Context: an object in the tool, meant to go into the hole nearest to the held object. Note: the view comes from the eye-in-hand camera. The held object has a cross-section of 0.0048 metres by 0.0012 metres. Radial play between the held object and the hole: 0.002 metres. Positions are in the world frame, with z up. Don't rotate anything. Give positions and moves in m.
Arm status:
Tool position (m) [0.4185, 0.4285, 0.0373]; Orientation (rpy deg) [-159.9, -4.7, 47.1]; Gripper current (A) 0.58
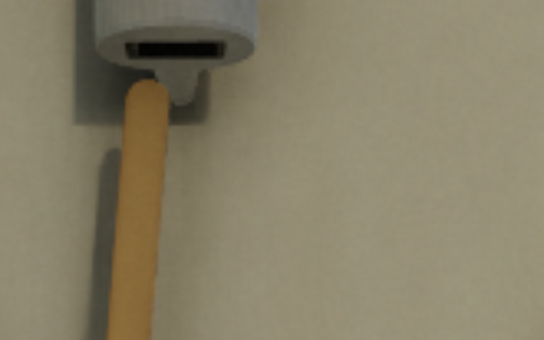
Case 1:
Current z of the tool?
0.0373
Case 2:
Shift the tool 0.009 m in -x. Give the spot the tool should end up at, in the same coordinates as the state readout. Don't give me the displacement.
[0.4095, 0.4285, 0.0373]
